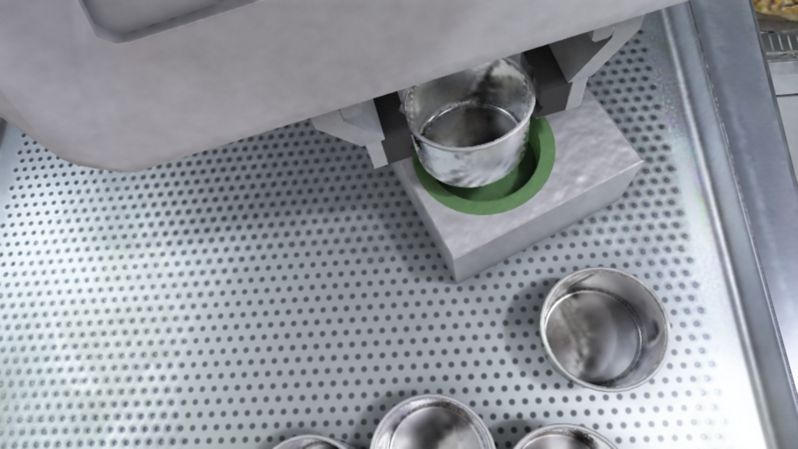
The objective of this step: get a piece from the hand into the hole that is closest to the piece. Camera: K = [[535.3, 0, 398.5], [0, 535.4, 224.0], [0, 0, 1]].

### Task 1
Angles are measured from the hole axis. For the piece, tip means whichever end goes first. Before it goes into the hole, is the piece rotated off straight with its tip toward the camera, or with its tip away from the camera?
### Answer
It's rotated with its tip toward the camera.
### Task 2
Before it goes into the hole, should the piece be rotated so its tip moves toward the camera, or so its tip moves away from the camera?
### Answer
It should be rotated so its tip moves away from the camera.
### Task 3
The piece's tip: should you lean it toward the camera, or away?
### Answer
away
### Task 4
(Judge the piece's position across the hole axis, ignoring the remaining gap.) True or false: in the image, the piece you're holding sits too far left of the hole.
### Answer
True
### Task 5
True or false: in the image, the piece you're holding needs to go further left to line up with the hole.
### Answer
False
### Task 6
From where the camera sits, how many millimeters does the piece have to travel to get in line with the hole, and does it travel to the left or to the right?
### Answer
4 mm, to the right
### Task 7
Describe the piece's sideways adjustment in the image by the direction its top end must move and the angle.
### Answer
Right, 3°
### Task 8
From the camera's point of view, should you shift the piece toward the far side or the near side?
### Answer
The far side
